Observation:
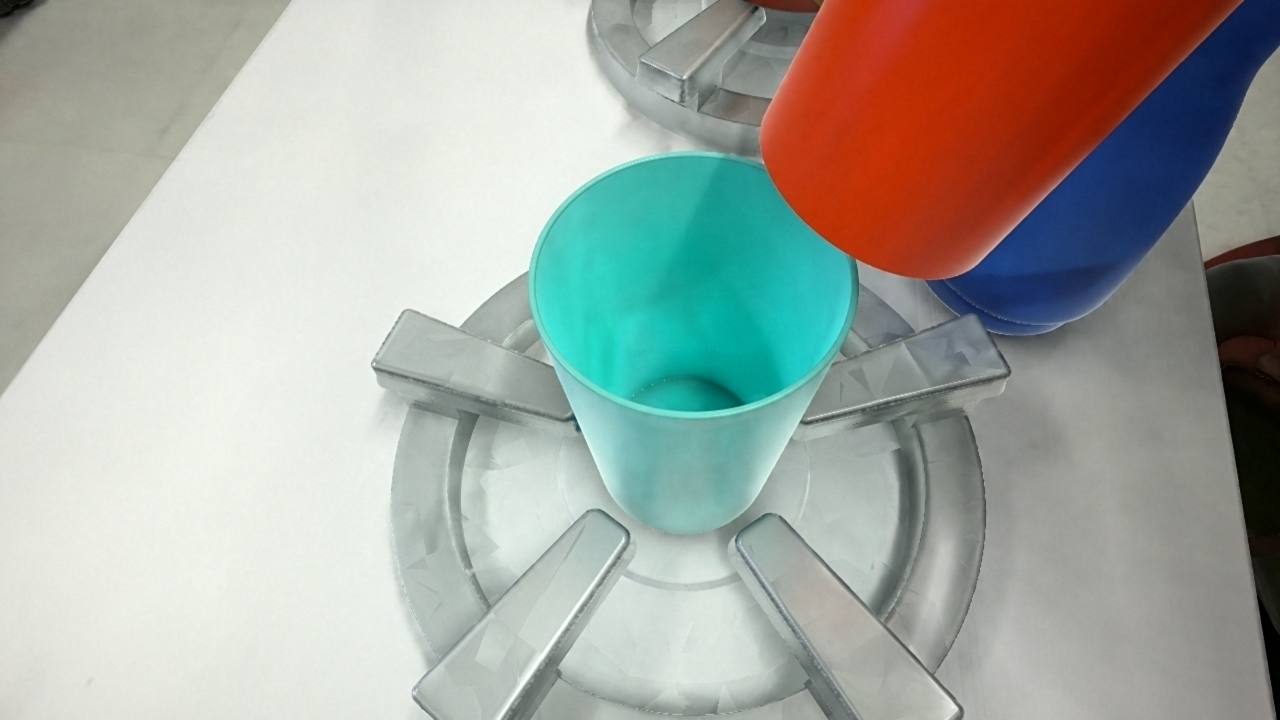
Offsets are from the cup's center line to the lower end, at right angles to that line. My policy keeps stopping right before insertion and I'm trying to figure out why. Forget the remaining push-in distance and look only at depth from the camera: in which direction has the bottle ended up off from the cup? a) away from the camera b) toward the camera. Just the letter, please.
a

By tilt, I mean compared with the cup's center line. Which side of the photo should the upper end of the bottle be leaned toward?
The left.

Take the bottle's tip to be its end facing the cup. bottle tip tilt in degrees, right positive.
-17

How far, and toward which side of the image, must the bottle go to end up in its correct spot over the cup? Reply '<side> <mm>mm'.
left 22.5mm

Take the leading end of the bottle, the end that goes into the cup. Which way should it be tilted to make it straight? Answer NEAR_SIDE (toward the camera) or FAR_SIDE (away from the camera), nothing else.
FAR_SIDE

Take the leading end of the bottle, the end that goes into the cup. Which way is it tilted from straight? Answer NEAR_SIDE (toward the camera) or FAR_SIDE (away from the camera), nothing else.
NEAR_SIDE

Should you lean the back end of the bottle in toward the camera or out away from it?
toward
